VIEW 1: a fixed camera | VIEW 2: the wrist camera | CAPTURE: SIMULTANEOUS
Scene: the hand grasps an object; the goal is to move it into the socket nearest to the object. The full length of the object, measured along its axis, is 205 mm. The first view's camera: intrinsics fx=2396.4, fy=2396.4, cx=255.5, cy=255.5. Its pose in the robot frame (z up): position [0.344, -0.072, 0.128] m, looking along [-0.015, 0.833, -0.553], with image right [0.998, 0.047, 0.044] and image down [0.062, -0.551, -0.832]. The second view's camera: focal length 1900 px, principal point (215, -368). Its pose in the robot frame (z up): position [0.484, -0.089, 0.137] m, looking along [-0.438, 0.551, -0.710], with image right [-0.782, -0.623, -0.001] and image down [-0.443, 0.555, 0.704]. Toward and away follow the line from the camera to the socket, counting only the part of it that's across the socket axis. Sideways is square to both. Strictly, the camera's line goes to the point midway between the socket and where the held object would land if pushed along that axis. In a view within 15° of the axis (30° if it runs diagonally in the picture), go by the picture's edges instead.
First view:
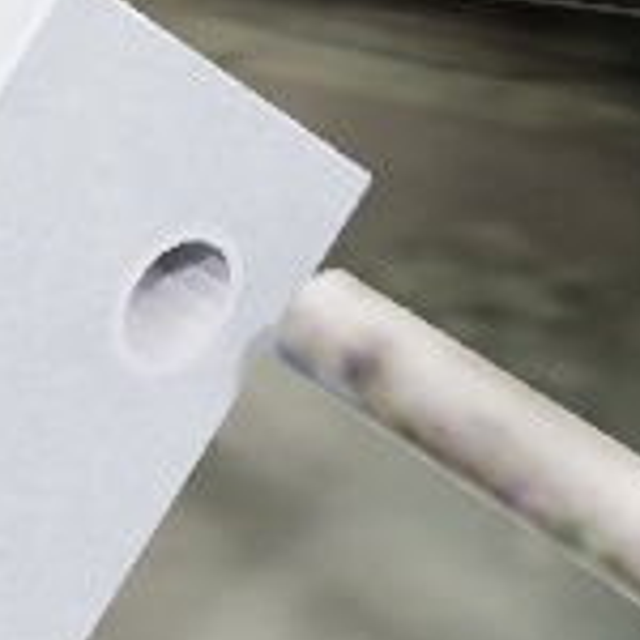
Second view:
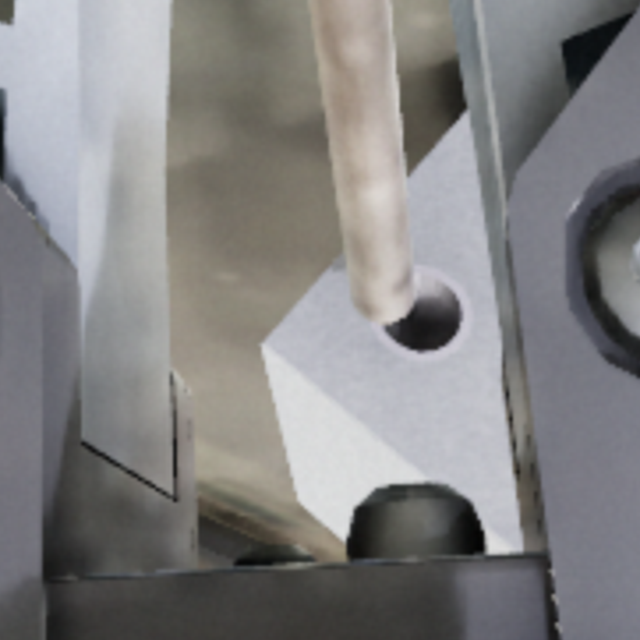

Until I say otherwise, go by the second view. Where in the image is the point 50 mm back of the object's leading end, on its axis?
(346, 39)
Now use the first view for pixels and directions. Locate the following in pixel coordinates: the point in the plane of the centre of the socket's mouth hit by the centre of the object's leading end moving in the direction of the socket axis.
(220, 258)
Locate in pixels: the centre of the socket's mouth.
(177, 301)
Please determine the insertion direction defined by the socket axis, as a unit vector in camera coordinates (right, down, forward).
[-0.68, -0.43, 0.59]
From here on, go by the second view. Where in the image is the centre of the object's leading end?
(383, 295)
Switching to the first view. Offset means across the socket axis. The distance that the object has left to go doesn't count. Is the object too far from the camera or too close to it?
Too far from the camera, by 1.3 mm.
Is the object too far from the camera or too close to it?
Too far from the camera, by 1.3 mm.
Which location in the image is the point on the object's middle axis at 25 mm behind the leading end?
(607, 507)
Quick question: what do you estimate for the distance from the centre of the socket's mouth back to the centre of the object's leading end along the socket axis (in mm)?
8.5 mm
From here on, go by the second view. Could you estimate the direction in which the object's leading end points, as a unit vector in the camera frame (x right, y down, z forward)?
[0.13, 0.71, 0.69]
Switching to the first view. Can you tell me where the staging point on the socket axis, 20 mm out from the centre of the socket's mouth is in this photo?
(393, 446)
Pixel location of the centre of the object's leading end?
(309, 315)
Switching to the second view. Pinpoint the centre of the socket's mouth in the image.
(420, 312)
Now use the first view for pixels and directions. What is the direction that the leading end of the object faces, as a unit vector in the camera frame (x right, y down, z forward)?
[-0.68, -0.44, 0.59]
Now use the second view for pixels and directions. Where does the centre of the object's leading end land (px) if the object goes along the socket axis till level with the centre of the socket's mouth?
(388, 330)
